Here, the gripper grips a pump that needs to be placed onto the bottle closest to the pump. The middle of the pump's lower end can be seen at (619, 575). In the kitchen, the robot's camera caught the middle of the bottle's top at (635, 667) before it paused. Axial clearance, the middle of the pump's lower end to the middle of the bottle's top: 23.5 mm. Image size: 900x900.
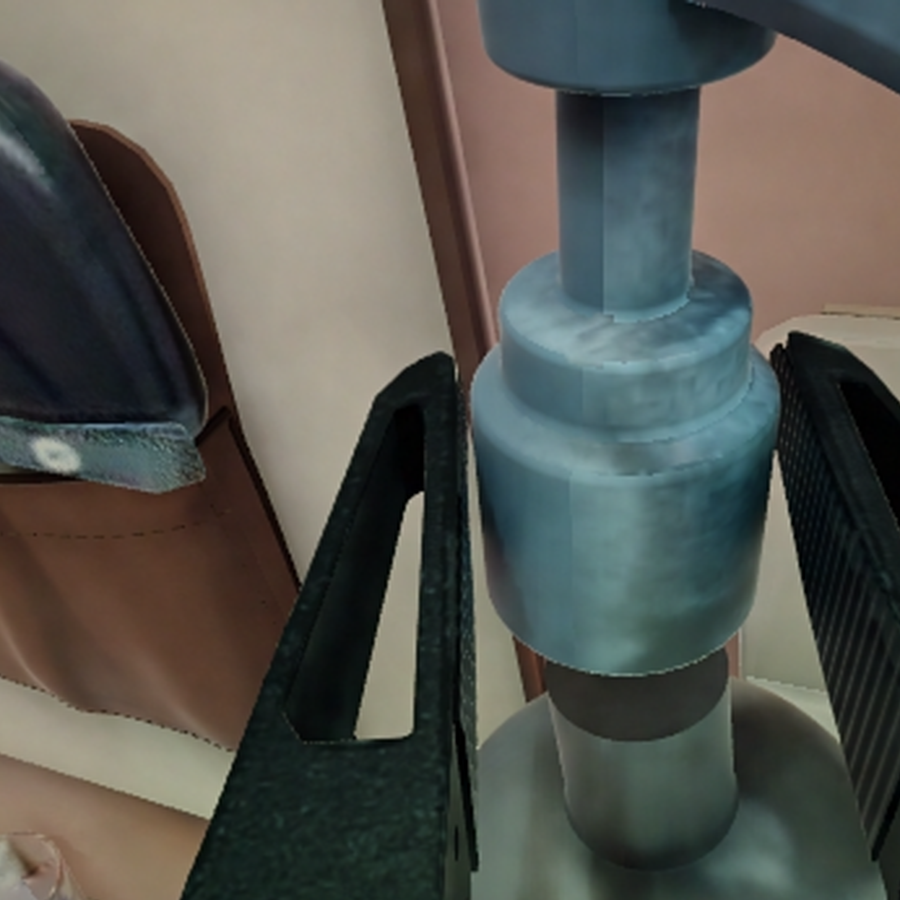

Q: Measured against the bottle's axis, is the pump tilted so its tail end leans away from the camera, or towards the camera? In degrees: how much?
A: 1° towards
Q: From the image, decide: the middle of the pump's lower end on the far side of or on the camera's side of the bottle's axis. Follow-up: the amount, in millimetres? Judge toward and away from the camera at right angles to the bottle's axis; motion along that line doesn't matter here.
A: 7.2 mm to the camera's side
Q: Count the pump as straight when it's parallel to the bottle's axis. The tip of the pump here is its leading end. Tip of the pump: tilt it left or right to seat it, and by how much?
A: Right by 5°
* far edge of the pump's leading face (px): (610, 490)
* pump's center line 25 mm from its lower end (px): (622, 389)
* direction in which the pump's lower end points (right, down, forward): [0.06, 0.78, 0.62]
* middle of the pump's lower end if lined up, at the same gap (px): (620, 531)
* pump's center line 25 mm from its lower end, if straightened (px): (597, 390)
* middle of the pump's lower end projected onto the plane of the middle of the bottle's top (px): (636, 712)
